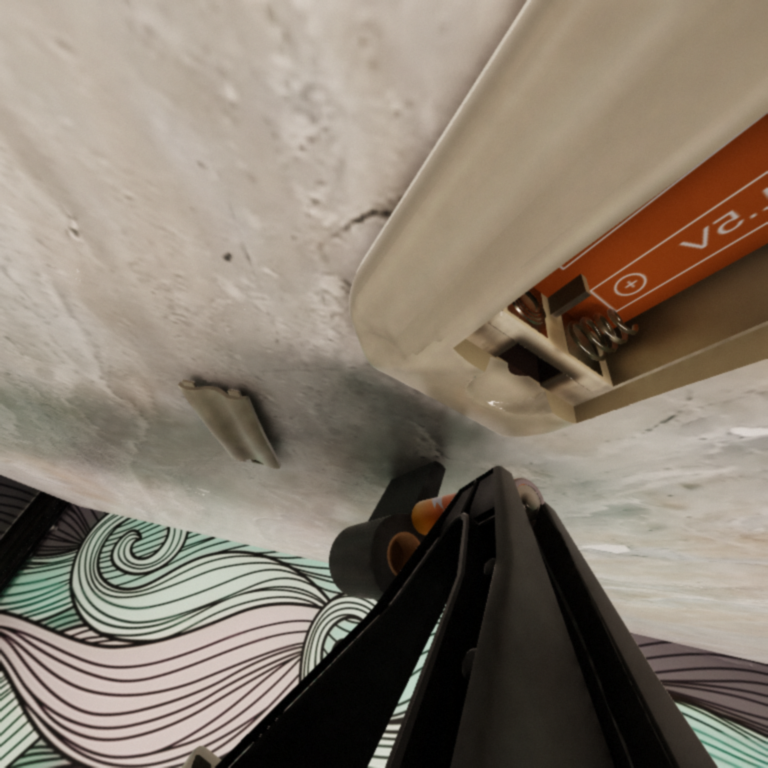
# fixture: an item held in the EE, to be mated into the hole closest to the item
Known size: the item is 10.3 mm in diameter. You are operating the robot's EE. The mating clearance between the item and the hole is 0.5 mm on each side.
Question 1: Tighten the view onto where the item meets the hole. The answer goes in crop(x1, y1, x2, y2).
crop(310, 400, 500, 590)
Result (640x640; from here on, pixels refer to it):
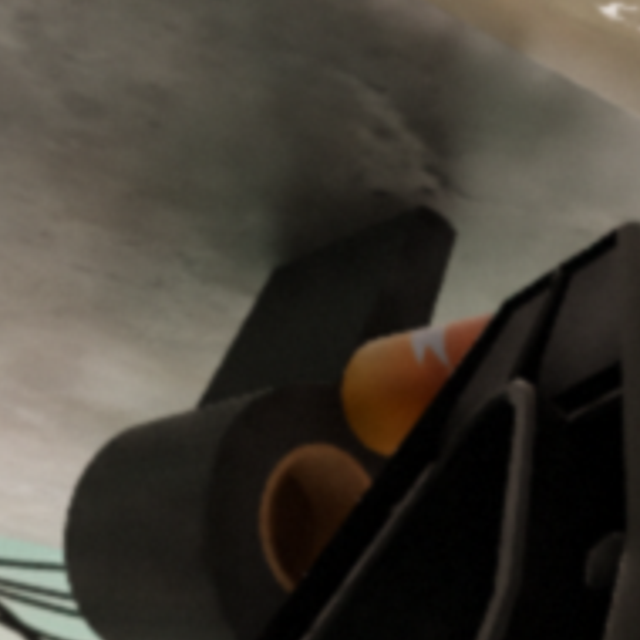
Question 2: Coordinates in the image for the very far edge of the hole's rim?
(374, 513)
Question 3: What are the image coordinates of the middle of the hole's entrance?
(323, 523)
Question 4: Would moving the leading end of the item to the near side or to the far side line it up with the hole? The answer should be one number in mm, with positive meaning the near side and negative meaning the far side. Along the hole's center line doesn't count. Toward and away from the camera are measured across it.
+8.5
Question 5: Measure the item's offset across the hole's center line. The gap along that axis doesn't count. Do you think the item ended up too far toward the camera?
No
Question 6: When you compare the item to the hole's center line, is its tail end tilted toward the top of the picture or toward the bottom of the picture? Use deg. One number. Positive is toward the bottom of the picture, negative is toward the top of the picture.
+2.4
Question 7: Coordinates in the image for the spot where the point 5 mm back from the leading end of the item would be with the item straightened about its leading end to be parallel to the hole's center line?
(417, 389)
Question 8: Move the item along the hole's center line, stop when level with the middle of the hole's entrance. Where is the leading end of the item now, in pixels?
(379, 398)
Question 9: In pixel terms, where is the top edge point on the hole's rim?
(312, 453)
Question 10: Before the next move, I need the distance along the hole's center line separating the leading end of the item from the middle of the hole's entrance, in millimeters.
1.0 mm
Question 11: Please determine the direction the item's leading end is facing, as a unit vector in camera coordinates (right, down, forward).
[-0.41, 0.41, 0.82]
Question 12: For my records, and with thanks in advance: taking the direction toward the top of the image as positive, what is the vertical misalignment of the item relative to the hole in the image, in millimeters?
+9.5 mm
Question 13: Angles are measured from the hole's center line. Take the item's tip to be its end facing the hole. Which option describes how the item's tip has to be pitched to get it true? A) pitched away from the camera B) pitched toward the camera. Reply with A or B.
B
